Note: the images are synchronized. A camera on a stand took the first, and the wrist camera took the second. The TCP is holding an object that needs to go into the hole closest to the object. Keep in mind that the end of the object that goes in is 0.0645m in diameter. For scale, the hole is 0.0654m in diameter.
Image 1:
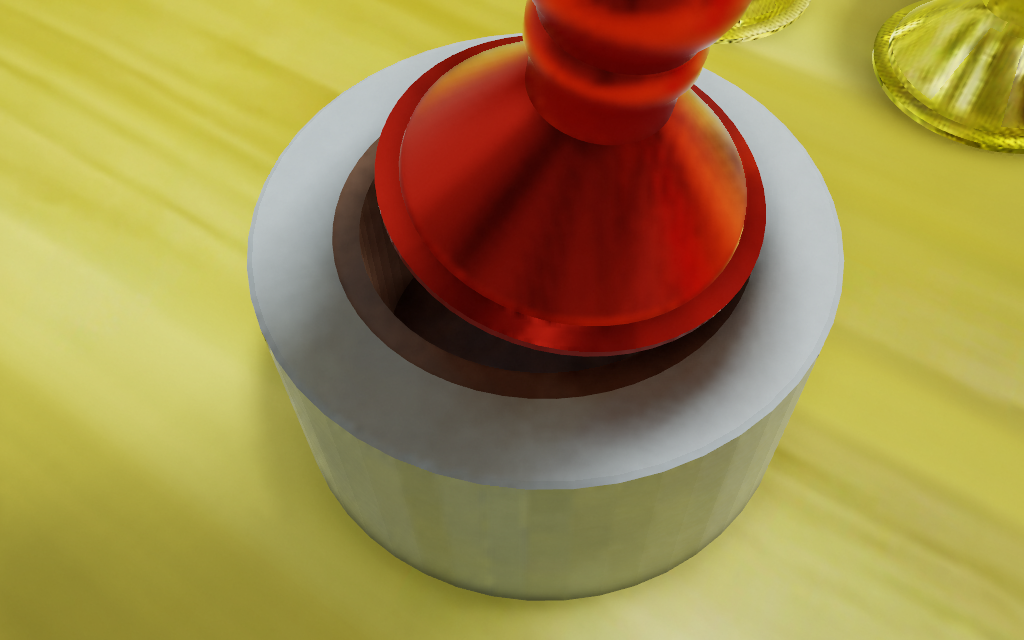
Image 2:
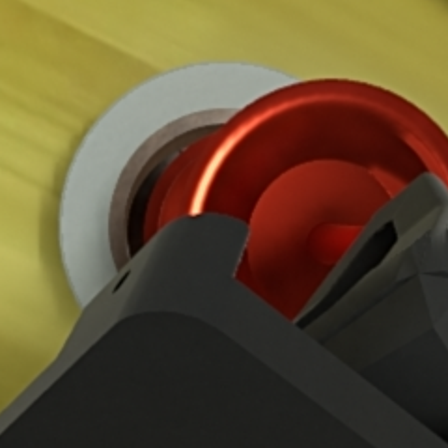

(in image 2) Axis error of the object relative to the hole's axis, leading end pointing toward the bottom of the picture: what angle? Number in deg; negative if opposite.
-4

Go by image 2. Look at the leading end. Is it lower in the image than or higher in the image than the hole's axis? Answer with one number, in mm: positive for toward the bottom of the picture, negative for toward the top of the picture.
3
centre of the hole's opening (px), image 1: (542, 217)
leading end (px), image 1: (571, 184)
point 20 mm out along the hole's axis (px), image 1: (543, 134)
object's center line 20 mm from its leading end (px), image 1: (596, 100)
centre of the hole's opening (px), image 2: (228, 227)
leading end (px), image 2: (249, 235)
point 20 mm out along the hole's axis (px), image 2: (234, 223)
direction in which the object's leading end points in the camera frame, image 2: [-0.27, -0.07, 0.96]
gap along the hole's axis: 12 mm
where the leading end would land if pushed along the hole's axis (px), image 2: (245, 237)
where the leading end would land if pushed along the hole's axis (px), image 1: (569, 233)
